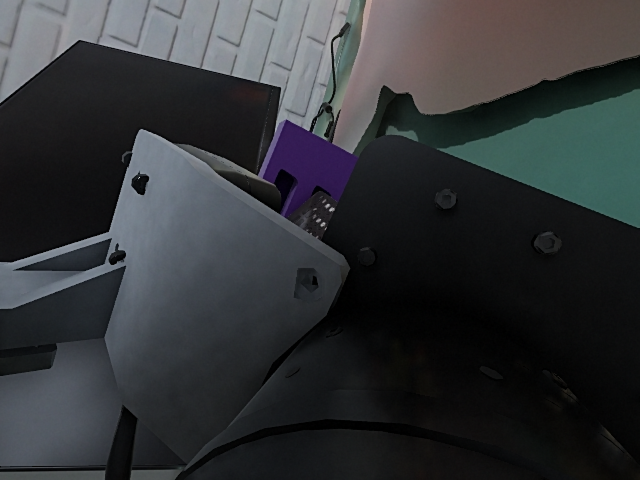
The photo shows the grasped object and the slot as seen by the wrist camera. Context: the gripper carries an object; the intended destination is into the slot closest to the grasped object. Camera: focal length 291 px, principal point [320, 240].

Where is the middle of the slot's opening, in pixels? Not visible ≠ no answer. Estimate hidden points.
[315, 211]

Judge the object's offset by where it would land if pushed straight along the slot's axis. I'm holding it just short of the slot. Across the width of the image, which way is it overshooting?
To the left.

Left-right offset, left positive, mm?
10.4 mm

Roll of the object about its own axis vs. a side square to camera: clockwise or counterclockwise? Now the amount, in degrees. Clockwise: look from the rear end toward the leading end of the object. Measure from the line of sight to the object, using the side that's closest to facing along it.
8° clockwise

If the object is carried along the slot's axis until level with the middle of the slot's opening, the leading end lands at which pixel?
[305, 210]

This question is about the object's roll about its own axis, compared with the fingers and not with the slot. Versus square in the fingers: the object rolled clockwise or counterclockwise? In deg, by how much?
28° clockwise

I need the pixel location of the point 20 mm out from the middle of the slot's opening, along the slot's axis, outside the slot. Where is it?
[321, 215]

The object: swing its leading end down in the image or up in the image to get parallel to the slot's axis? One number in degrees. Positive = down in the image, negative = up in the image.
+8

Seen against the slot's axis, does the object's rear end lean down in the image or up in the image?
down

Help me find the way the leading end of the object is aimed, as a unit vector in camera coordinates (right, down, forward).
[-0.40, -0.42, 0.82]

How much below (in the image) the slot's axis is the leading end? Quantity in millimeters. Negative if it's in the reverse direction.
-1.4

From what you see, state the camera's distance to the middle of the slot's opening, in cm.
28.4 cm

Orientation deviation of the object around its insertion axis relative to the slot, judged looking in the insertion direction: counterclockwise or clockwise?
clockwise

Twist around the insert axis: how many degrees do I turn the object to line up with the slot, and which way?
28°, counterclockwise

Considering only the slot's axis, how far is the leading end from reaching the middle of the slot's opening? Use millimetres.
Unclear from this far: probably 0 to 24 mm. A closer look would settle it.

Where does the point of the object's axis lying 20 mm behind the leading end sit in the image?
[314, 218]

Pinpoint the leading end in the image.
[306, 211]
